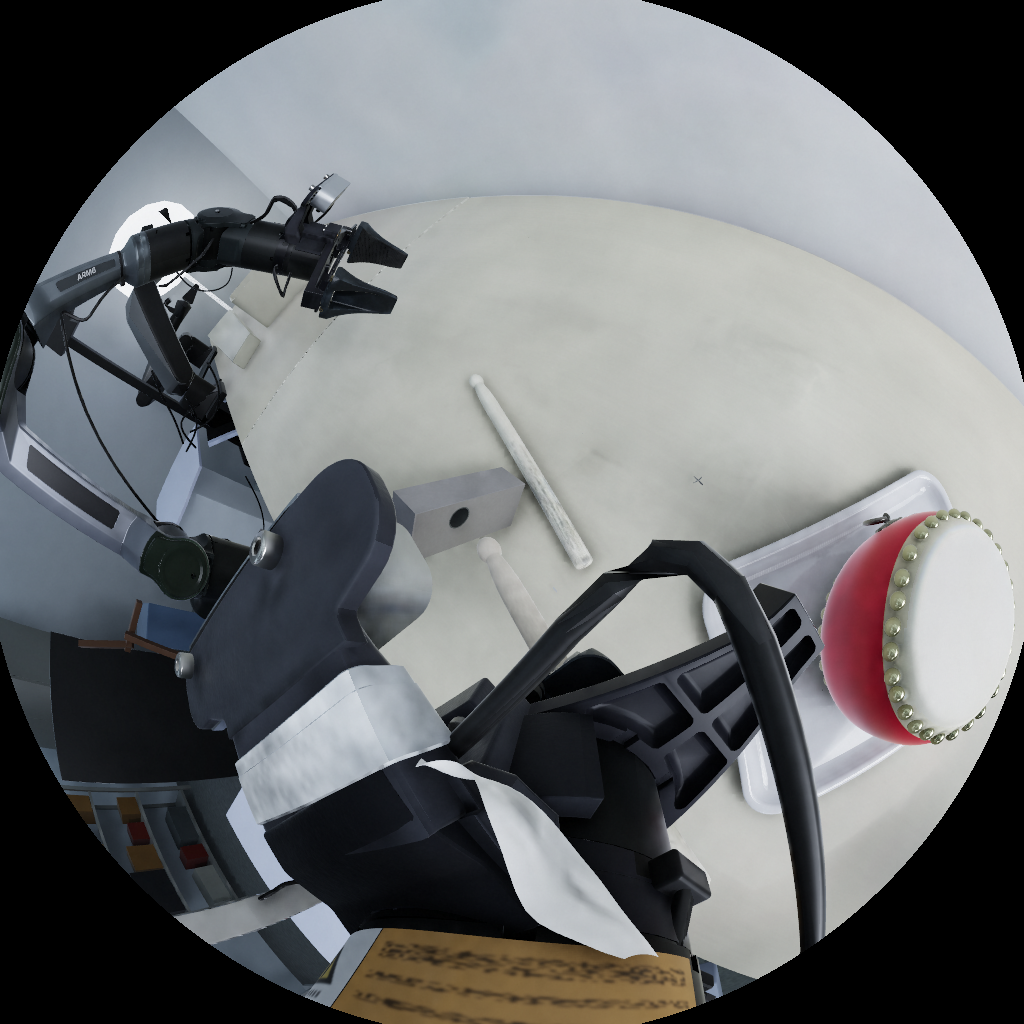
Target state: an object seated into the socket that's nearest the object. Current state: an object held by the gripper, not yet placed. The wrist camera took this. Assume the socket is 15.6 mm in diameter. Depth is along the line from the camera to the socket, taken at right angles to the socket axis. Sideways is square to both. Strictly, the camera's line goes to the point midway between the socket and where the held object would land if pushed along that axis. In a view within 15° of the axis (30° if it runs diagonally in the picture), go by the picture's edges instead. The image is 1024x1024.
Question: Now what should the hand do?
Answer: Tilt the object's tail end 14 degrees toward the top of the picture and 13 degrees further from the camera, pivoting on its leading end. Shift the object 0.5 mm nearer to the camera. Then guide it straight in.
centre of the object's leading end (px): (483, 540)
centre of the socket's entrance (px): (459, 517)
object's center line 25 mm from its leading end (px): (498, 567)
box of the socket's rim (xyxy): [450, 508, 468, 527]
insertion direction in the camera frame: [-0.69, -0.55, 0.48]
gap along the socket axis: 24.8 mm
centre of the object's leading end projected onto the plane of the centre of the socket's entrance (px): (459, 518)
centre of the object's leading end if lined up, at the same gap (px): (483, 539)
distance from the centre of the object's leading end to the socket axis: 0.5 mm
